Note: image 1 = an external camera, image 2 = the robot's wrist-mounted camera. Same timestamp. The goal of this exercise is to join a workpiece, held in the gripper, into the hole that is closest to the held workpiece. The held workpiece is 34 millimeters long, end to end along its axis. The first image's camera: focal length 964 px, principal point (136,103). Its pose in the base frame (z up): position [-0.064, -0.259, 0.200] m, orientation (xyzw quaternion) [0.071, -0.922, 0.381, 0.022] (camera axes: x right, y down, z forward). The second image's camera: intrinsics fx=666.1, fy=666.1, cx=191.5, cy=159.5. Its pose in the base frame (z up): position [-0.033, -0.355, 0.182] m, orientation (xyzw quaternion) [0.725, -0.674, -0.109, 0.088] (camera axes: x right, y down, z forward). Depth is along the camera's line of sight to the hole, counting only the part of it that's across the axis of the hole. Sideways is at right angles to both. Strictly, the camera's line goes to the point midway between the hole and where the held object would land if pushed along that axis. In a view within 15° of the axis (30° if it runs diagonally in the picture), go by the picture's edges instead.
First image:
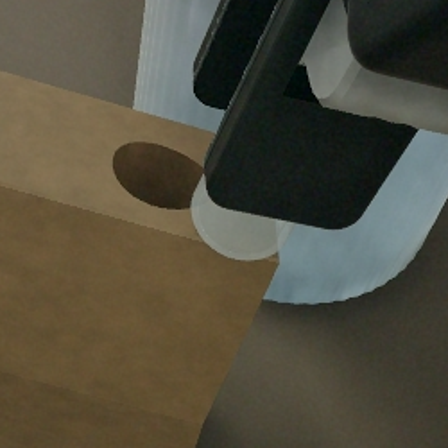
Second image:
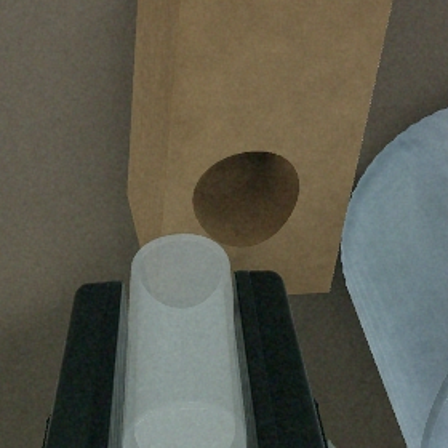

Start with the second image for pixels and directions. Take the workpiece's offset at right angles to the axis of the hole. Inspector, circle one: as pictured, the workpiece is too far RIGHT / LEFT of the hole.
Left
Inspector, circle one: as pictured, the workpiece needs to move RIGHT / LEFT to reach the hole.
Right
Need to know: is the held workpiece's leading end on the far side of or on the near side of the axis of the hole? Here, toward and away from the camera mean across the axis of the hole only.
far side
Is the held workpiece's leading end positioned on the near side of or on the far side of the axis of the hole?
far side
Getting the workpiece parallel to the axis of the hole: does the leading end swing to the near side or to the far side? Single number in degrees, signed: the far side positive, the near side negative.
-4
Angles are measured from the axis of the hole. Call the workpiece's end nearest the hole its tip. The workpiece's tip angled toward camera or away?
away
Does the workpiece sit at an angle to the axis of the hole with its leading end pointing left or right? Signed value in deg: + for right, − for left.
9
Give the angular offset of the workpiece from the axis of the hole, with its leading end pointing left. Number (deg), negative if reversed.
-9
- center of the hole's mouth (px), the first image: (162,175)
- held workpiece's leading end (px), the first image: (237,220)
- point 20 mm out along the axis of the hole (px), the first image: (200,72)
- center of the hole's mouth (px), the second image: (247,199)
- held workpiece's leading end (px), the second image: (181,273)
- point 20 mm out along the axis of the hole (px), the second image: (288,272)
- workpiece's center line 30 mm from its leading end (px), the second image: (185,421)
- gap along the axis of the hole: 2.6 mm
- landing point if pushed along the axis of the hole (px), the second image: (178,264)
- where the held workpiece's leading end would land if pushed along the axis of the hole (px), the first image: (232,233)
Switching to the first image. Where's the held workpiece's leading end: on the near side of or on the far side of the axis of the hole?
near side
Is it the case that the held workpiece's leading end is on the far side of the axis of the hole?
no
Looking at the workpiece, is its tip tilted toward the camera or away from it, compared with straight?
away
